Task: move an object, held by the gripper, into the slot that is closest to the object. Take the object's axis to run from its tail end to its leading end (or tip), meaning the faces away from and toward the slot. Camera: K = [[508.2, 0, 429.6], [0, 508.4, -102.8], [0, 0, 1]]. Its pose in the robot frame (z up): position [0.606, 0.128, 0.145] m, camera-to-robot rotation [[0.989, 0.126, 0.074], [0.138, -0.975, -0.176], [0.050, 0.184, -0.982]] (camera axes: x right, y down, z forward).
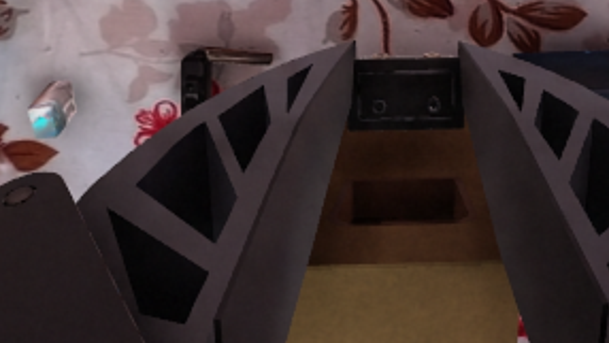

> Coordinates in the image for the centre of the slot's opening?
(403, 199)
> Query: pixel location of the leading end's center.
(406, 123)
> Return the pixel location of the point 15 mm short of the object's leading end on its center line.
(406, 56)
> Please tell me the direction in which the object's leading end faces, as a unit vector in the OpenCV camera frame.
[0.01, 0.99, -0.11]
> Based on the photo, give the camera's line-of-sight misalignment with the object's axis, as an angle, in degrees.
72.2 deg
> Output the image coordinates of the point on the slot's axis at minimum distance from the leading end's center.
(403, 157)
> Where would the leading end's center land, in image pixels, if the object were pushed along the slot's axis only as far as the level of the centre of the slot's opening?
(406, 162)
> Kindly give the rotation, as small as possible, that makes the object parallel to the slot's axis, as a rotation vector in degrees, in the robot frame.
[17, 2, 0]
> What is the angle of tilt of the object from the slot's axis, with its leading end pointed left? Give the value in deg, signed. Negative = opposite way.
-0.4
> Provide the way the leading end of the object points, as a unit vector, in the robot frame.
[0.12, -0.95, 0.29]
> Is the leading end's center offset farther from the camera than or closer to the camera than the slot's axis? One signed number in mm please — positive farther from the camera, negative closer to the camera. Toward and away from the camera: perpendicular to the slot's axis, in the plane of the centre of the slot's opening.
11
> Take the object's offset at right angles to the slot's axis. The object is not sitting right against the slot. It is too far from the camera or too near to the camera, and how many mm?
Too far from the camera, by 11 mm.
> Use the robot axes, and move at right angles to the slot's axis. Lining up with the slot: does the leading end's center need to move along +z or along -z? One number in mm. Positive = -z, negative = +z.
-11
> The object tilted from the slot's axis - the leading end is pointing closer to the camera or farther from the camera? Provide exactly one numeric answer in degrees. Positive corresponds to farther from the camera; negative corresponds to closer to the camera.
-16.8
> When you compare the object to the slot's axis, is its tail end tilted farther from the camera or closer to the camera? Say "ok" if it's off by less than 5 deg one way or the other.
farther
